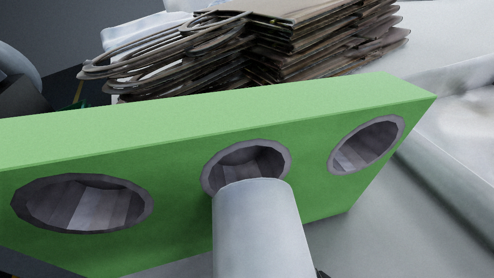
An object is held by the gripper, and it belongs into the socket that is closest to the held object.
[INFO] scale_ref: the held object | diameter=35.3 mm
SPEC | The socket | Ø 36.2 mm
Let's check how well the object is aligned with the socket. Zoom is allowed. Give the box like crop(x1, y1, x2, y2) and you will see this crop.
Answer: crop(160, 48, 390, 278)
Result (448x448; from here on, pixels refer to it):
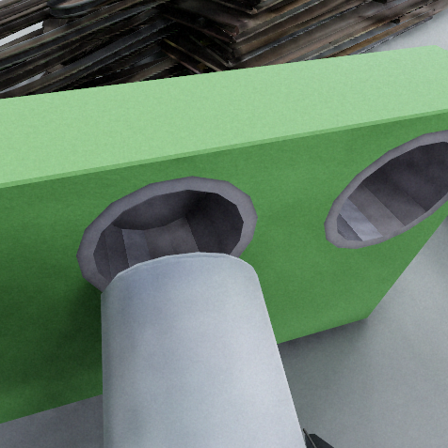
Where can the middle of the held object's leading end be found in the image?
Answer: (178, 279)
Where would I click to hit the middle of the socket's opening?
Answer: (171, 246)
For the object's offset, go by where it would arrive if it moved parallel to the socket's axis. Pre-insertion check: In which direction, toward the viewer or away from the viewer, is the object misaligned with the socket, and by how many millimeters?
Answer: Away from the viewer, 4.4 mm
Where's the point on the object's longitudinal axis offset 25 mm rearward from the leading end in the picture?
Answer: (197, 405)
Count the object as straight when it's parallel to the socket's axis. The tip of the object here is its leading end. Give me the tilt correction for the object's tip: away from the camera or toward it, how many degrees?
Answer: Away from the camera, 12°
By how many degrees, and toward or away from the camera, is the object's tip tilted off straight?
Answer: 12 degrees, toward the camera.
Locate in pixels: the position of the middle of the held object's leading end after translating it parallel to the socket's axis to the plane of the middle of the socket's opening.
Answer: (171, 257)
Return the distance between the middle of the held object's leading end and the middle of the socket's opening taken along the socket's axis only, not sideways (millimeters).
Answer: 6.3 mm
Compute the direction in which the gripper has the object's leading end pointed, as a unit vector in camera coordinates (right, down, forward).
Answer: [-0.13, -0.82, 0.56]
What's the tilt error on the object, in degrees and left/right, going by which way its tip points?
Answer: 9° right
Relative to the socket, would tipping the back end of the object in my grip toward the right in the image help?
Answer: Yes
